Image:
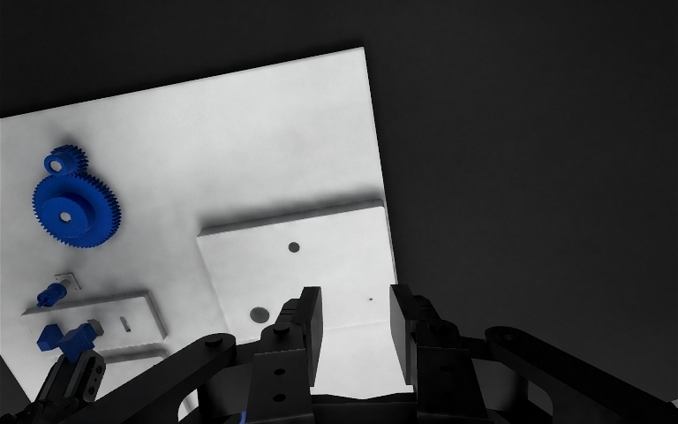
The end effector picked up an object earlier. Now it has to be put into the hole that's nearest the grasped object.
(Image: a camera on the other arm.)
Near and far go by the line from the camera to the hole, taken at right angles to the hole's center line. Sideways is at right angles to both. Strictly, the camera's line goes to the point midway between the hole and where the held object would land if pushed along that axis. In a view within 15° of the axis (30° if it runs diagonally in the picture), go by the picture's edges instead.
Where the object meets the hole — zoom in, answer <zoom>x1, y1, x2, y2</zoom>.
<zoom>40, 280, 140, 380</zoom>
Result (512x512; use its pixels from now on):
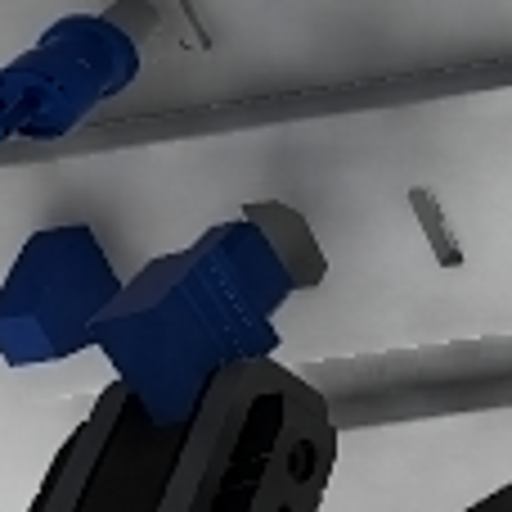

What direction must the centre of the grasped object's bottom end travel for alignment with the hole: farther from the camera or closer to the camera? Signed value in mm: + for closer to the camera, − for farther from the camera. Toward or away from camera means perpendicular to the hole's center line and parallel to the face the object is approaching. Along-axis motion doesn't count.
-2.9

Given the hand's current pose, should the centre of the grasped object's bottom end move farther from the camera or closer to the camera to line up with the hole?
farther

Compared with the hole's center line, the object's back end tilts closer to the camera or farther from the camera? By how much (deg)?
1 deg closer

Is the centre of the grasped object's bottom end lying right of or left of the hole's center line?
left
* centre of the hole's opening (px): (288, 245)
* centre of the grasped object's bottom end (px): (255, 259)
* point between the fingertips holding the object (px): (207, 433)
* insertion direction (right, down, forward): [0.01, -0.37, 0.93]

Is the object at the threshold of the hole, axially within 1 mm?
no
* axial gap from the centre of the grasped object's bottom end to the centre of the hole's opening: 8.3 mm
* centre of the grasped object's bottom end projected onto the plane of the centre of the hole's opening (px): (285, 227)
